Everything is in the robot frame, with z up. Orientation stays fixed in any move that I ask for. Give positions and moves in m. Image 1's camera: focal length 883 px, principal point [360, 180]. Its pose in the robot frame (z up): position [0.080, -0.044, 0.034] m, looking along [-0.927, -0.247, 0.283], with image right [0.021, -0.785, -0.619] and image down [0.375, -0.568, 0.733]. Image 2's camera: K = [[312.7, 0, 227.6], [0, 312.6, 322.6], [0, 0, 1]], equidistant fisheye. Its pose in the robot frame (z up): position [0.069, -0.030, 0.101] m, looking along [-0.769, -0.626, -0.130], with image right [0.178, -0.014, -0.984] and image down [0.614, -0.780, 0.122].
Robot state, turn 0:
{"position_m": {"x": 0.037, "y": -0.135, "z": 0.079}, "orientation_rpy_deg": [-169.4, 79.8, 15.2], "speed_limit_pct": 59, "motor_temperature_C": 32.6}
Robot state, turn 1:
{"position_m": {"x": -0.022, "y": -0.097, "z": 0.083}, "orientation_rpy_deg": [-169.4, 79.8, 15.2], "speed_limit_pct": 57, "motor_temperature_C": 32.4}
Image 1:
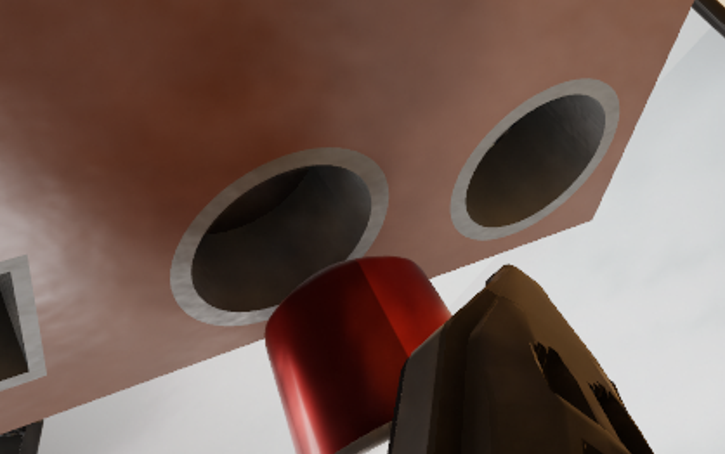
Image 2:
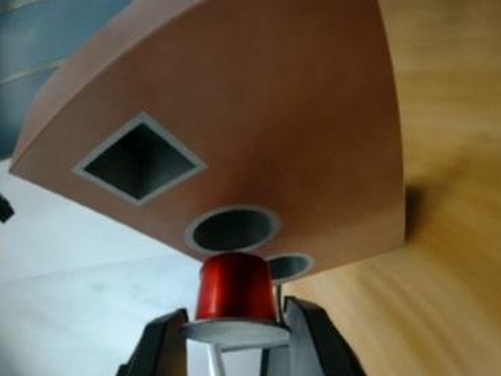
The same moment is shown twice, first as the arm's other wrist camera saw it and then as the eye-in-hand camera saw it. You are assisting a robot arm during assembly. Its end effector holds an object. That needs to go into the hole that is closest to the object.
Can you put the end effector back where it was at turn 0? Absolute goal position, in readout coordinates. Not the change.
{"x": 0.037, "y": -0.135, "z": 0.079}

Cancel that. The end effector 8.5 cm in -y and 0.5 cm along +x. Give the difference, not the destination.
{"x": 0.005, "y": -0.085, "z": 0.000}

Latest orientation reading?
[-169.4, 79.8, 15.2]
